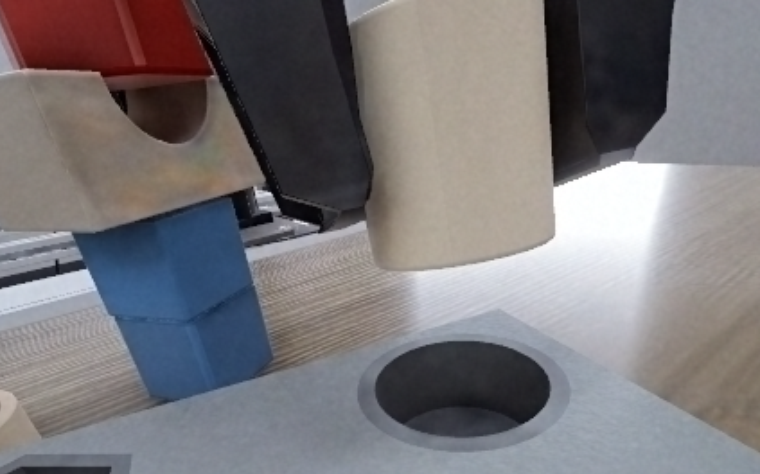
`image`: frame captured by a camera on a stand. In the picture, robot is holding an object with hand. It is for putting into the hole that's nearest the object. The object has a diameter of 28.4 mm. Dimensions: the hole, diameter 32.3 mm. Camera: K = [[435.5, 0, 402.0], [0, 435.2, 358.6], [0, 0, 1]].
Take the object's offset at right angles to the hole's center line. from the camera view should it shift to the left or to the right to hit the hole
to the left

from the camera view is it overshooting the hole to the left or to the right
to the right

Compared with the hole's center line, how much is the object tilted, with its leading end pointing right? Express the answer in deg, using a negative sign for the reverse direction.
7

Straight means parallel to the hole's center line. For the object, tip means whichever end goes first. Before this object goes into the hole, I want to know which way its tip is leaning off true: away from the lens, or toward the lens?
Toward the lens

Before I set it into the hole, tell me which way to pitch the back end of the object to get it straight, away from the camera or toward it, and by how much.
Toward the camera by 8°

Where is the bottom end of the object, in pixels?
(462, 250)

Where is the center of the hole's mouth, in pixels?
(460, 380)

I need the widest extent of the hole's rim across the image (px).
176 px

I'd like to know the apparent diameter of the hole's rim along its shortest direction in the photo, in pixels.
97 px

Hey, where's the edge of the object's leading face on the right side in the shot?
(554, 234)

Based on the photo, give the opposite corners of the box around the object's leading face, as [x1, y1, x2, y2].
[375, 231, 555, 273]

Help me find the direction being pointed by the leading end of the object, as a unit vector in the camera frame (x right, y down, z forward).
[0.18, 0.91, 0.36]

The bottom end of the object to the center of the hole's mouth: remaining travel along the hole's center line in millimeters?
25 mm

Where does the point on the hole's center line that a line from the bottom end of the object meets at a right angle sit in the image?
(457, 251)

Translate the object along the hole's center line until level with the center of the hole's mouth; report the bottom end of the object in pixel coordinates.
(464, 379)
